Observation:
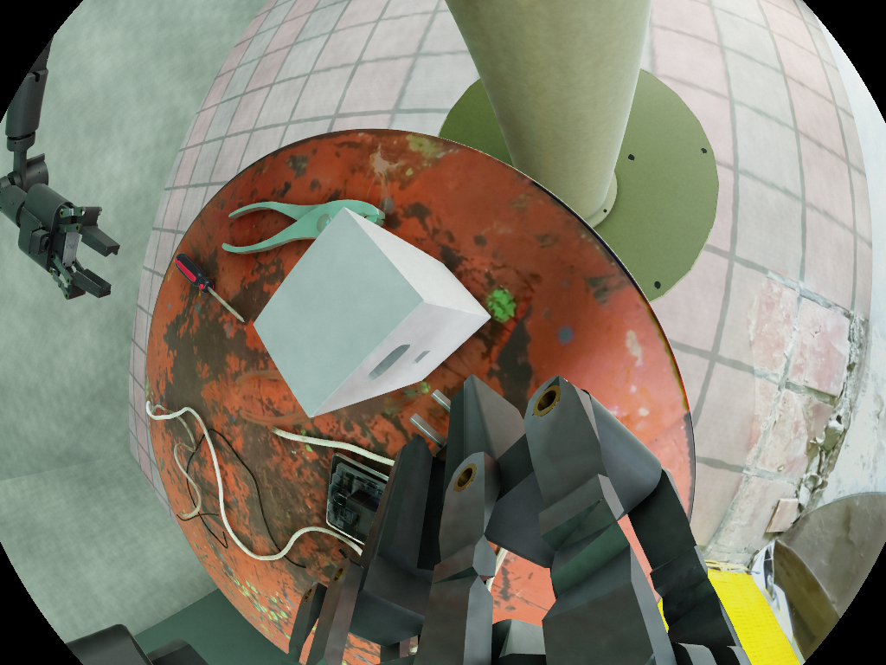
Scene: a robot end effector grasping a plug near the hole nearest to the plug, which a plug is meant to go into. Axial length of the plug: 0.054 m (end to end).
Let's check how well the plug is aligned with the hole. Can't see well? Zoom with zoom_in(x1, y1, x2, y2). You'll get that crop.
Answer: zoom_in(310, 300, 480, 470)
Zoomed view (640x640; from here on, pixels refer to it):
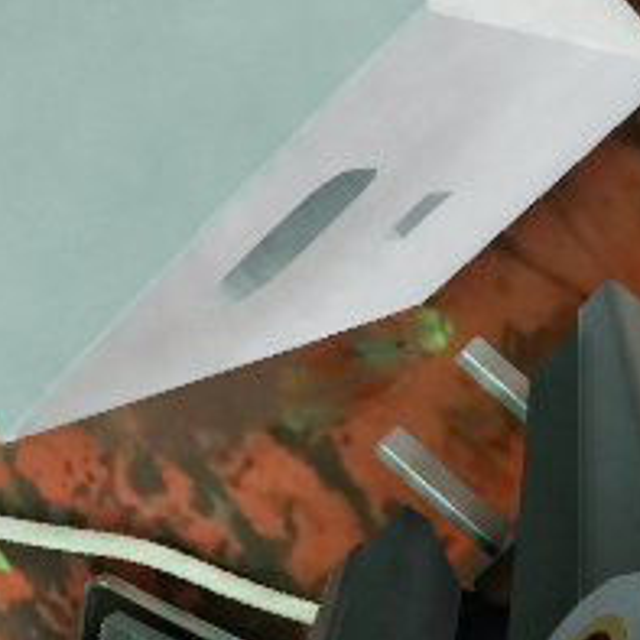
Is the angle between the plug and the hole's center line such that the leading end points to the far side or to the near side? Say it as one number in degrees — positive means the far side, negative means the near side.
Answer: -4
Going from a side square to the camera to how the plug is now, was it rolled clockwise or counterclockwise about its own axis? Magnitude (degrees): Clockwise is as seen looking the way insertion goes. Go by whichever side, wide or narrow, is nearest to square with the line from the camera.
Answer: Counterclockwise, 23°
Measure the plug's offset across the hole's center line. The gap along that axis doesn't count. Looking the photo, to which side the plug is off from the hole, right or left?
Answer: Right
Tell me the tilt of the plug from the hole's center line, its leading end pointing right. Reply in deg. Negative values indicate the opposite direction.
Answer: -9
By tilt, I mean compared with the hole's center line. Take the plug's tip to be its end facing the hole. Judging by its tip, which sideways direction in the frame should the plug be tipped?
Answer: Right
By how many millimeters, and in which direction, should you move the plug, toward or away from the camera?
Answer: 2 mm away from the camera
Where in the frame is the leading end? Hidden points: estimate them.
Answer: [424, 393]
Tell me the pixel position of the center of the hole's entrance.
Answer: [289, 239]
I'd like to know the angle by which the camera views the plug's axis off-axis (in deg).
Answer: 89°
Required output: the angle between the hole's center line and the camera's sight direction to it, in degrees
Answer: 76°
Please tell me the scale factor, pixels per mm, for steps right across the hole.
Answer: 9.6
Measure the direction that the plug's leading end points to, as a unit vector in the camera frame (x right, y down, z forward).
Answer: [-0.75, -0.65, 0.12]
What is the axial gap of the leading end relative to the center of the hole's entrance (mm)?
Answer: 21 mm
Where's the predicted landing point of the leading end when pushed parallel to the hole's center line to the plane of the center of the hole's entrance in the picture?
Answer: [294, 229]
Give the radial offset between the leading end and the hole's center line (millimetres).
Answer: 2 mm
